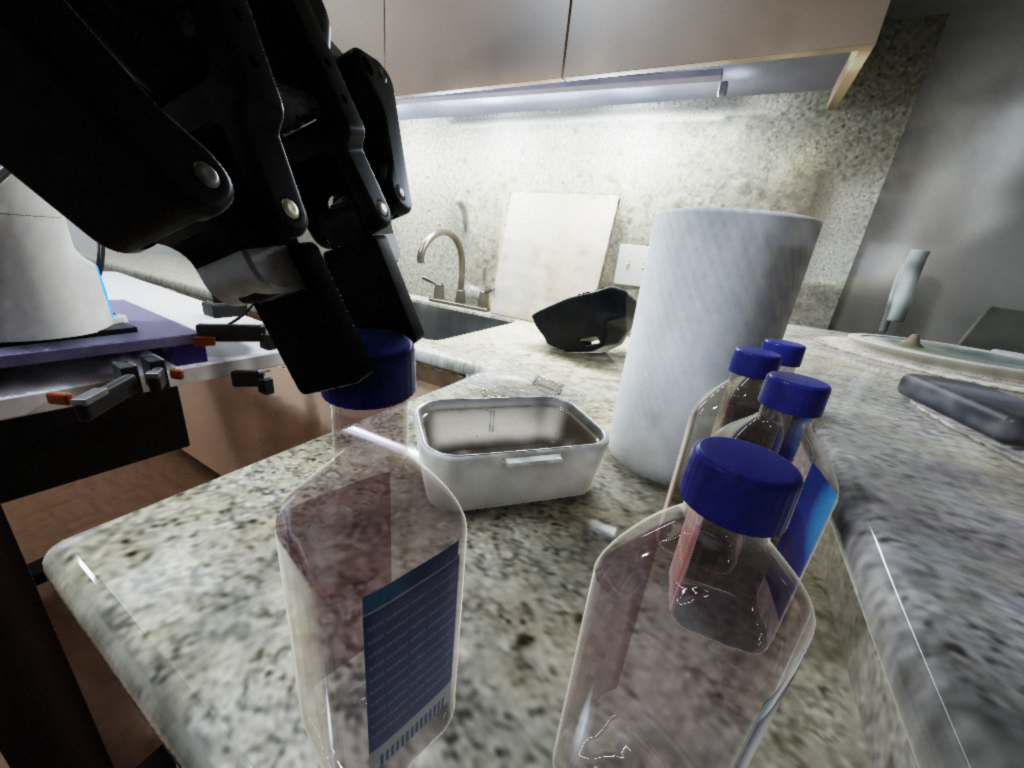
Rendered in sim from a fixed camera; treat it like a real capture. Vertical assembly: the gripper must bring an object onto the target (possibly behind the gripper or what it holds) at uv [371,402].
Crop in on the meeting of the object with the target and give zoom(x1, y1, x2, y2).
zoom(300, 320, 440, 460)
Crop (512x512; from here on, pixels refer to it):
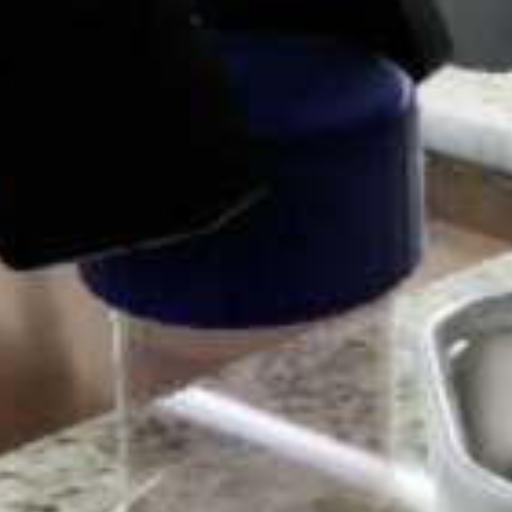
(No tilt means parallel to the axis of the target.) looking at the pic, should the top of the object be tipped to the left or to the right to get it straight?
right
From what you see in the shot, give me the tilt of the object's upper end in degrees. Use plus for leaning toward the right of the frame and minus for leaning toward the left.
-2°
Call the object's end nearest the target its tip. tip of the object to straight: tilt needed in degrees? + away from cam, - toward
-6°
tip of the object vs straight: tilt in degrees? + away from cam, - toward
+6°
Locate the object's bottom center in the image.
(257, 246)
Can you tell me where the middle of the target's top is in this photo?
(259, 301)
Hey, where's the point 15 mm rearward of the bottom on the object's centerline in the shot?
(247, 98)
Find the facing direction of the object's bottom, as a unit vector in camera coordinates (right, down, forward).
[-0.10, 0.89, 0.44]
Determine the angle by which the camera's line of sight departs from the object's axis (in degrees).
63°
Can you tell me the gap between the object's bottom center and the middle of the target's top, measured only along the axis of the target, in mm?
6 mm
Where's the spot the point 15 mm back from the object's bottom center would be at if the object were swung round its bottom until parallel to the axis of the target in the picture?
(253, 93)
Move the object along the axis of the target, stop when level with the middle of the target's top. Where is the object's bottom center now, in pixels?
(259, 302)
